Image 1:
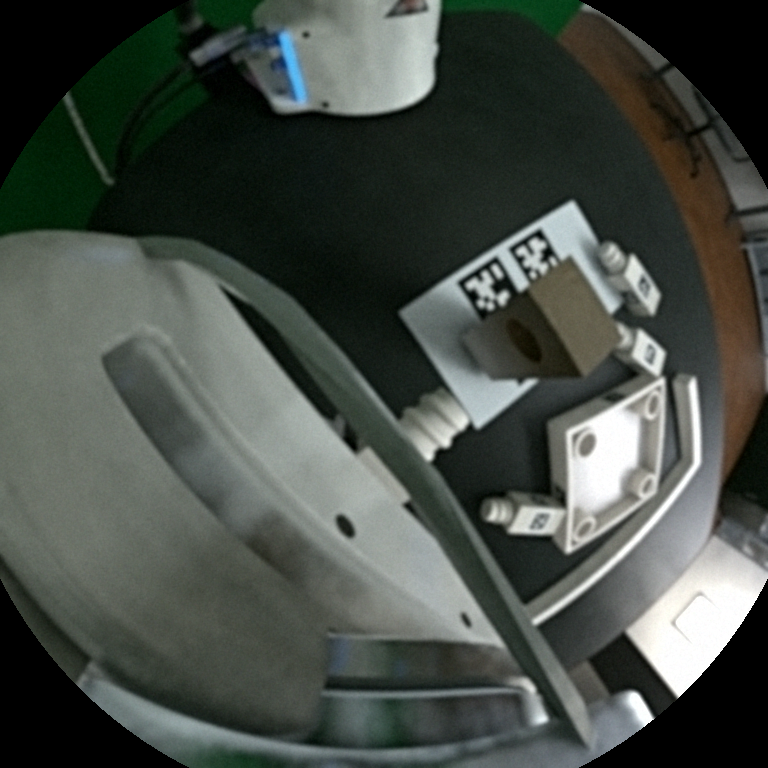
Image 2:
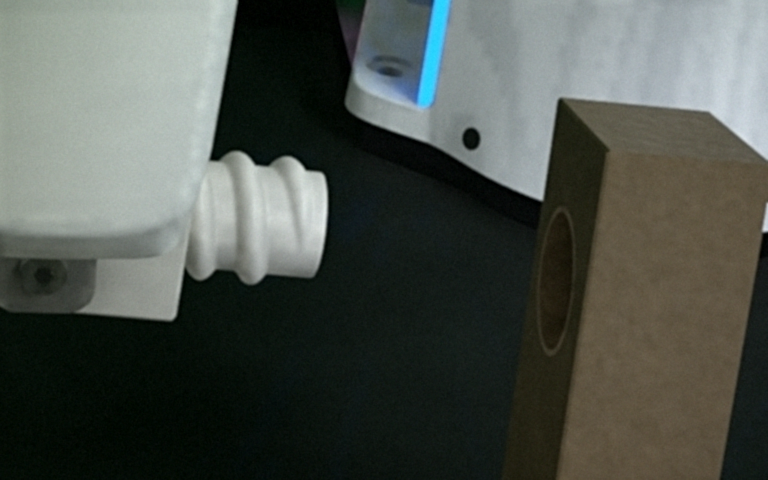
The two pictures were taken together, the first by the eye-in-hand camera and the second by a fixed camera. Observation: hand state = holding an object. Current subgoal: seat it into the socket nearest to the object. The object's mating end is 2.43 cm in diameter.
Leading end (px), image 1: (455, 404)
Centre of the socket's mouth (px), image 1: (524, 341)
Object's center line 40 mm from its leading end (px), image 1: (384, 460)
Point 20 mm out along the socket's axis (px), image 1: (494, 364)
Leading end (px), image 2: (316, 225)
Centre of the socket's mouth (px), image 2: (555, 280)
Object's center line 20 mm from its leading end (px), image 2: (210, 214)
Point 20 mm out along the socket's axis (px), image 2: (453, 272)
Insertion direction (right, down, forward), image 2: [0.98, 0.08, 0.16]
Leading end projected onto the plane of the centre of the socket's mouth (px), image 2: (564, 246)
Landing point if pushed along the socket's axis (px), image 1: (533, 343)

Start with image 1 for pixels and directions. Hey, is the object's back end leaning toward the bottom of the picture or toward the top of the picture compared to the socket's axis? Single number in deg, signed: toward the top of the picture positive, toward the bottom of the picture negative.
-2.8

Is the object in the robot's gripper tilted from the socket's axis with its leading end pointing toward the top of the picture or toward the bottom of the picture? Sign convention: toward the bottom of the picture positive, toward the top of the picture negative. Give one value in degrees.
-2.8

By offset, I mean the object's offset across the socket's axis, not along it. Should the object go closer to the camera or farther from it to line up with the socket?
Farther

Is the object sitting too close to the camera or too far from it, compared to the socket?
Too close

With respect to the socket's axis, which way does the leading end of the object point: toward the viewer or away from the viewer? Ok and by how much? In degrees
Away, 1.1°

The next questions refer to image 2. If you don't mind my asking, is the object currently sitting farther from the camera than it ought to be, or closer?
closer

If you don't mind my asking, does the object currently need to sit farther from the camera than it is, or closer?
farther
